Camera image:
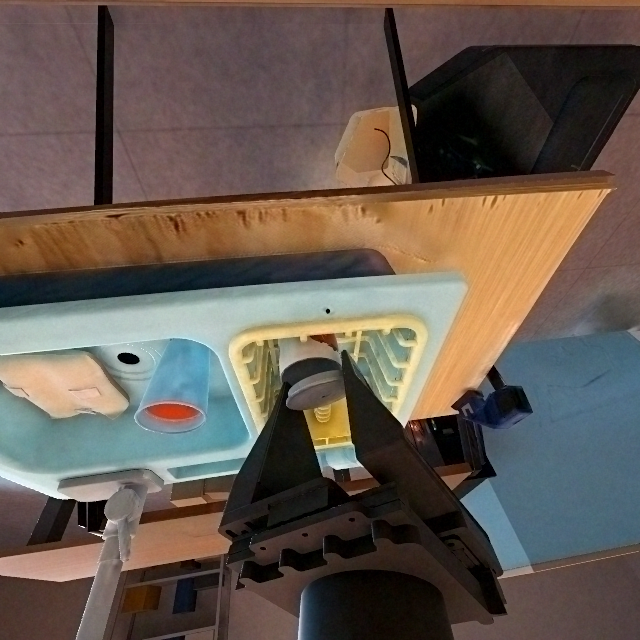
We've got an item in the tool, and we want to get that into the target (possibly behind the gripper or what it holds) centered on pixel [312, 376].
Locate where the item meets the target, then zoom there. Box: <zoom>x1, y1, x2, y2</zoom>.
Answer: <zoom>240, 310, 380, 450</zoom>
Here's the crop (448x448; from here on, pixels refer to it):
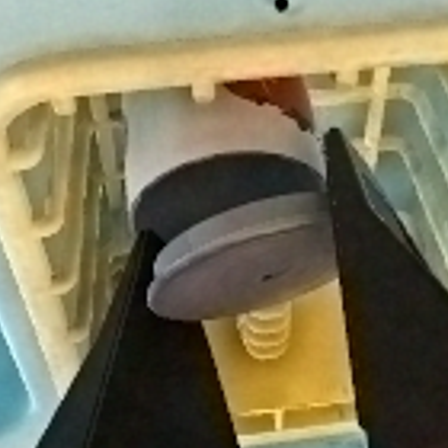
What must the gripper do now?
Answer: Tilt the item's rear end 8° to the left and 13° toward the viewer, pivoting on its leading end. Move the item 4 mm to the left and 11 mm away from the viewer. Then slide it straight in.
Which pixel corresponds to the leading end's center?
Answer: [255, 240]
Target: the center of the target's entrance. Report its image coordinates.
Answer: [230, 213]
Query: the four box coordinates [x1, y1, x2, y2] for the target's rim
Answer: [134, 152, 326, 265]
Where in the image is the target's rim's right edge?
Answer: [326, 197]
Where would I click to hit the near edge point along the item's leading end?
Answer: [254, 200]
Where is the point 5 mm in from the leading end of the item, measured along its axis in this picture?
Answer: [262, 264]
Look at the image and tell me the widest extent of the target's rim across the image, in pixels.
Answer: 194
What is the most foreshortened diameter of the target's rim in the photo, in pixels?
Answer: 111
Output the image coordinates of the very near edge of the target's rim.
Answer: [221, 154]
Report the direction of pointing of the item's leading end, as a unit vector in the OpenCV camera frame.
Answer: [-0.28, -0.81, 0.52]
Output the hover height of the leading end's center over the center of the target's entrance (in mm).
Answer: 14
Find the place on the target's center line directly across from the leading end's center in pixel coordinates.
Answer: [239, 271]
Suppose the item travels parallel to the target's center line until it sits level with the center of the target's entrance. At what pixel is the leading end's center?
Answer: [246, 181]
